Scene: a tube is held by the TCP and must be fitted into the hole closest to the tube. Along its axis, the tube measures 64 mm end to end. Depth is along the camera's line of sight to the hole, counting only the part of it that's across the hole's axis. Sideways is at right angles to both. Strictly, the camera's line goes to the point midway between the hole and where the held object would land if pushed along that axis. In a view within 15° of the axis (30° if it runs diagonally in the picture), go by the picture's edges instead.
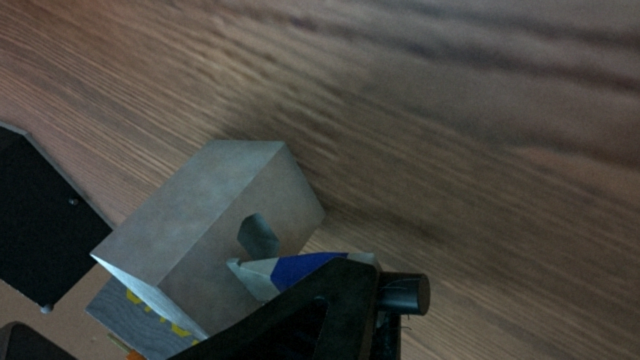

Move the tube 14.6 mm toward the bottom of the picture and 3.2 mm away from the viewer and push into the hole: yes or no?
No. That move goes the wrong way. Swing the tube's back end 11.4 degrees toward the bottom of the picture and 5.4 degrees toward the viewer, pivoting on its leading end. Move the tube 14.6 mm toward the top of the picture and 3.2 mm away from the viewer. Then slide it straight in.
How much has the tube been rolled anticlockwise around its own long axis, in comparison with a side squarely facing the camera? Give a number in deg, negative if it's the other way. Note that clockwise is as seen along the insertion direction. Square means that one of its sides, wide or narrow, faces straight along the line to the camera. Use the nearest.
-32.3
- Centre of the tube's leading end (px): (243, 280)
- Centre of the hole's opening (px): (259, 240)
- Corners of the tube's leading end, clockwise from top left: (228, 257), (260, 295), (257, 300), (225, 263)
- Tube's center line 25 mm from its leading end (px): (302, 284)
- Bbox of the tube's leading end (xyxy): [225, 257, 260, 300]
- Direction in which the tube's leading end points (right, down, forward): [-0.85, 0.07, 0.53]
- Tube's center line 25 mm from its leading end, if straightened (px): (294, 299)
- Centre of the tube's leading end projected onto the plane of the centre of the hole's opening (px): (239, 278)
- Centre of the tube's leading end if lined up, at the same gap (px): (264, 242)
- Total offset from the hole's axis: 15.0 mm
